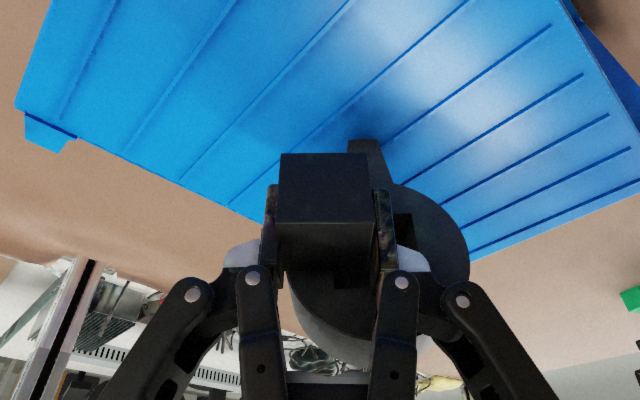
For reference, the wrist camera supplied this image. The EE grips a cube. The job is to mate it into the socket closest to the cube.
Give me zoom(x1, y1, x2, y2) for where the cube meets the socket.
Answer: zoom(160, 40, 520, 400)
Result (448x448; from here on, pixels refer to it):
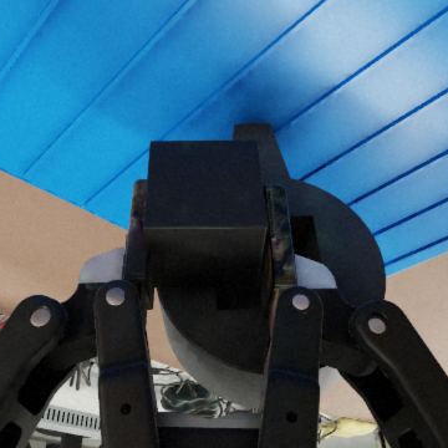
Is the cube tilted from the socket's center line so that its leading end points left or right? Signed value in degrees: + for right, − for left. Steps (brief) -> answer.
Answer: Leading end at [204, 244]
30 mm back along its center line: [204, 191]
If it were straight, that would be at [201, 191]
The difference has a component of 2.6 px right
At about 3.19 px/mm, that's 2.6 / 3.19 = 0.8 mm
Its rear end leans asin(0.8 / 30) = 2° that way, so its leading end points left
Answer: -2
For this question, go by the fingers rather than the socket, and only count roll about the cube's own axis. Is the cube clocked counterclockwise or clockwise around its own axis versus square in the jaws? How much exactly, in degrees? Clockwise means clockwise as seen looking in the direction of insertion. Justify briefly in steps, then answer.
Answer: Across its leading end, its midline runs from [155, 244] to [253, 243]
Square in the fingers, that would run from [155, 244] to [253, 244]
So it's rolled about 1° counterclockwise
Answer: 1° counterclockwise
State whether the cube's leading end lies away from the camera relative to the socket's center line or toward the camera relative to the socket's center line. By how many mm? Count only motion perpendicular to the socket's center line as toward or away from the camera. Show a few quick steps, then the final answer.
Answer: Leading end at [204, 244], socket at [267, 259]
Gap along the axis ≈ 2.0 mm
Pushed straight in, it lands at [204, 247]
Its miss has a component of 9.1 px away from the camera
Scale that way ≈ 2.37 px/mm
Offset = 9.1 / 2.37 = 3.8 mm
Answer: 3.8 mm away
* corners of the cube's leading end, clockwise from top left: [158, 206], [249, 205], [257, 287], [153, 288]
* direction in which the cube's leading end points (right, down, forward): [0.01, 0.63, 0.78]
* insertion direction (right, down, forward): [0.04, 0.62, 0.78]
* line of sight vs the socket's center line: 32°
